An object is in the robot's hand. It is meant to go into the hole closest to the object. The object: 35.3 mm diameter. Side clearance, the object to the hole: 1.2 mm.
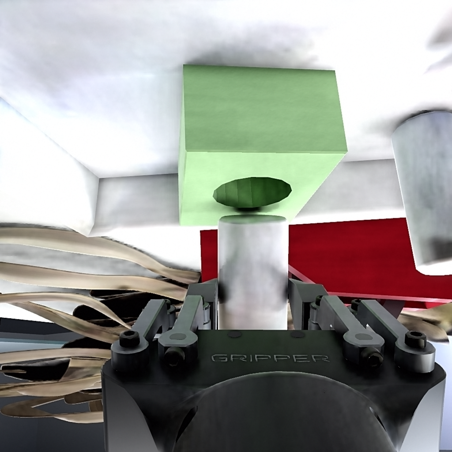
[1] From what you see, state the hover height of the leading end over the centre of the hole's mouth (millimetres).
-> 7.4 mm

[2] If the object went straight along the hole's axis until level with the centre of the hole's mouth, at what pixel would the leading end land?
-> [252, 203]

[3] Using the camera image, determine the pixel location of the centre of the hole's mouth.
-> [252, 193]

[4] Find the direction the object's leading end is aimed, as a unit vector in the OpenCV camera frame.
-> [0.00, -0.99, -0.11]

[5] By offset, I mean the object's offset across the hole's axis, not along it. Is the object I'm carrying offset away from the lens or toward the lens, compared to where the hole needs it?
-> It's offset away from the lens.

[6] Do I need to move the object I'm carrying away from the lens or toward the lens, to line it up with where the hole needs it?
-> I need to move it toward the lens.

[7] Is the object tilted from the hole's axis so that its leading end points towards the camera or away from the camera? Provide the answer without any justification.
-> Towards

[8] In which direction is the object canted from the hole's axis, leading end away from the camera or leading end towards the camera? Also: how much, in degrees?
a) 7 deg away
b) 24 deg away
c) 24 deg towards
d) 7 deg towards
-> c

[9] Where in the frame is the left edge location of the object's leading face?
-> [219, 216]
